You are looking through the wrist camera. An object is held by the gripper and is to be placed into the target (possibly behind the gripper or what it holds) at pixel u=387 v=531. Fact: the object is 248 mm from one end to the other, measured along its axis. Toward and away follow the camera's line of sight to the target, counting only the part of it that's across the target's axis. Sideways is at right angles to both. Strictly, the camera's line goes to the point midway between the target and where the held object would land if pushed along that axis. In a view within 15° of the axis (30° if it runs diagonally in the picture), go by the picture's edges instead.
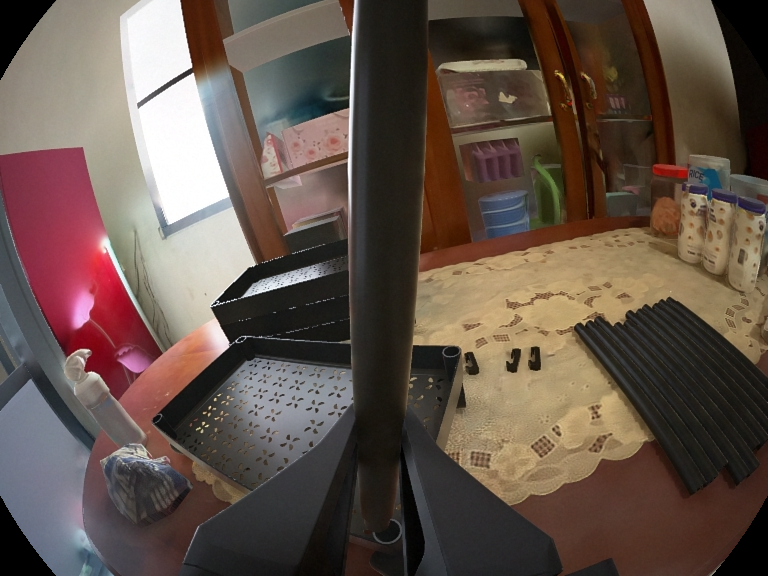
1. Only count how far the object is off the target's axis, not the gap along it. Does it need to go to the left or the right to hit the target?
right
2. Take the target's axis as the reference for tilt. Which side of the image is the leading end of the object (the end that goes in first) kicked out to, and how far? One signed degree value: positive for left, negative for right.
13.4°
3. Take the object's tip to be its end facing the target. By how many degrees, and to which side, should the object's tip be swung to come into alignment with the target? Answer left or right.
13.4 degrees, right
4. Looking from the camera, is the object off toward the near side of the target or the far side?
Far side
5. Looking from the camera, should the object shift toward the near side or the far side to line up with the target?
Near side
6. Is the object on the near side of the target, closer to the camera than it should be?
No
